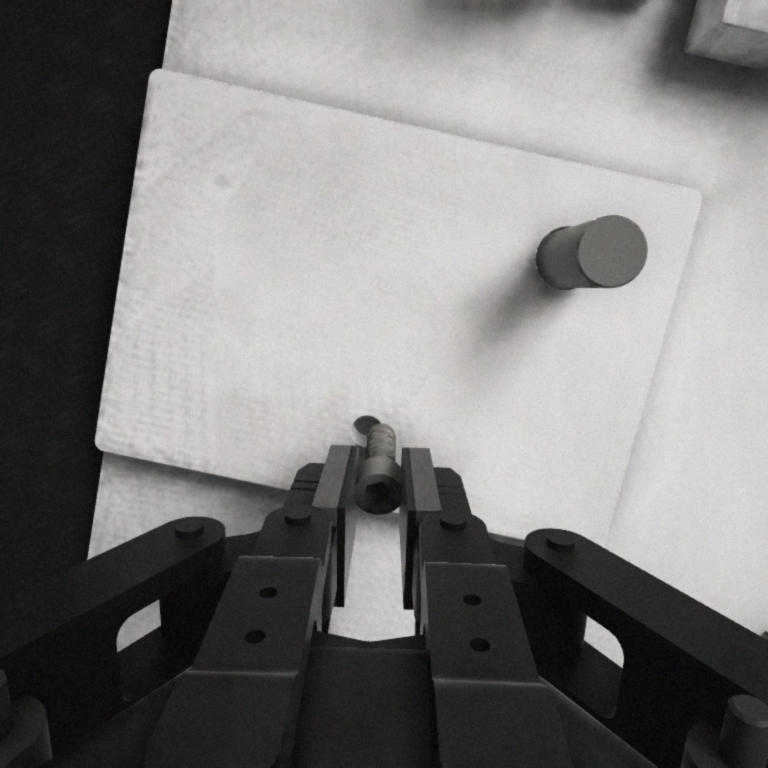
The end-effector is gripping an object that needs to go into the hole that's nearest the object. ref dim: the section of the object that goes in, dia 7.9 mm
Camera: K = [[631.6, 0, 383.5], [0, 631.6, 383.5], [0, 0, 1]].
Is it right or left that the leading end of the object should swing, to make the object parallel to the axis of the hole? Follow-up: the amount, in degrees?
left, 1°
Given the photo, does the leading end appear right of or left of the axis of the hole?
right
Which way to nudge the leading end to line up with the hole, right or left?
left
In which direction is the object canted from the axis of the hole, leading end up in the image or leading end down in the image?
up
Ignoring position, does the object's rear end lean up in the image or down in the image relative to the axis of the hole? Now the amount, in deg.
down, 17°
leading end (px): (381, 435)
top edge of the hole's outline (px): (366, 415)
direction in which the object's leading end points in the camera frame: [0.03, -0.44, 0.90]
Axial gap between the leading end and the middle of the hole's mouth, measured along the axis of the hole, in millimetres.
Can't tell exactly from nearly end-on: roughly 0 to 11 mm. A look from the side would help.
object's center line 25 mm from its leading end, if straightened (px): (380, 460)
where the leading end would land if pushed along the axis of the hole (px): (381, 433)
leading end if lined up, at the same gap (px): (366, 433)
